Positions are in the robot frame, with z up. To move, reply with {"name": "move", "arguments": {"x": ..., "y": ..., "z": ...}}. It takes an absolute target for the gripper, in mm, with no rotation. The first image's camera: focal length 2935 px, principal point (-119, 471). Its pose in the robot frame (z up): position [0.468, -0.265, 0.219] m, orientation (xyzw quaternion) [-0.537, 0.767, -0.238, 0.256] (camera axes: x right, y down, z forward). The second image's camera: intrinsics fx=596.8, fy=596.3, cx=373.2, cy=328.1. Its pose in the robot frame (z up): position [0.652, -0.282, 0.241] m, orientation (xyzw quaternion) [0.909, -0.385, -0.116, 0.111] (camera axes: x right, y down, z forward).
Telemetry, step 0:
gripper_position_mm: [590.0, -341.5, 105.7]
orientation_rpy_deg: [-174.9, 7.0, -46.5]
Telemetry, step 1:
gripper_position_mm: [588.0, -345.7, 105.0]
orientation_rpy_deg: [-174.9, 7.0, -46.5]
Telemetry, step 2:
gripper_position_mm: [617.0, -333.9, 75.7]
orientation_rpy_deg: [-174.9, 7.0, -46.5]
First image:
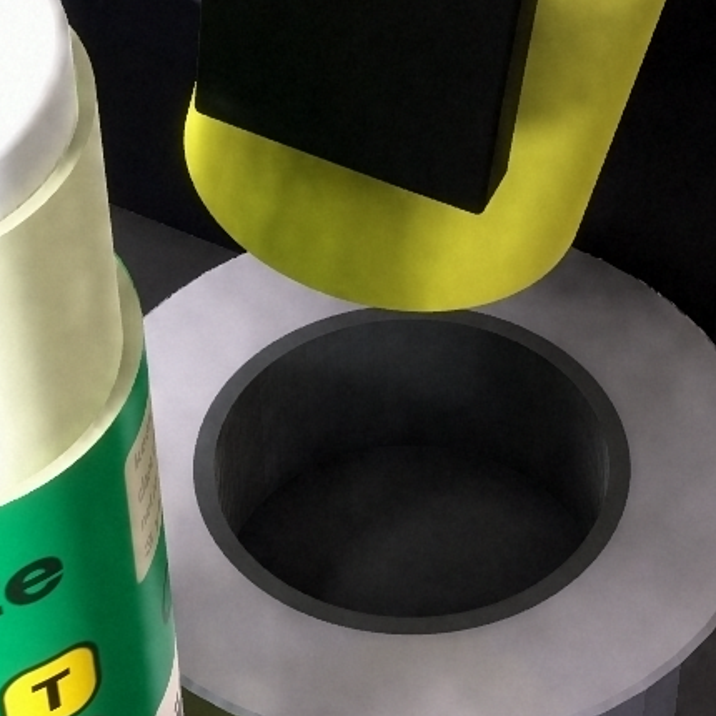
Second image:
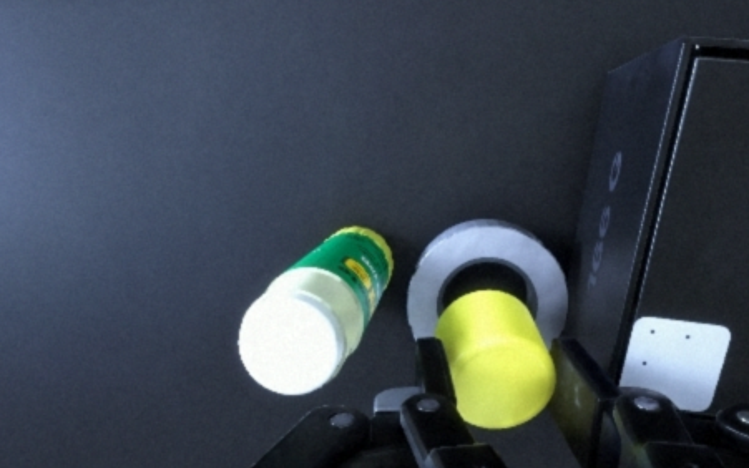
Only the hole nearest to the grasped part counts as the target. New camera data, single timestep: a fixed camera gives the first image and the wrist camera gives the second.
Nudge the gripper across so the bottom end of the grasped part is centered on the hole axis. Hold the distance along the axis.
{"name": "move", "arguments": {"x": 618.3, "y": -336.6, "z": 75.7}}
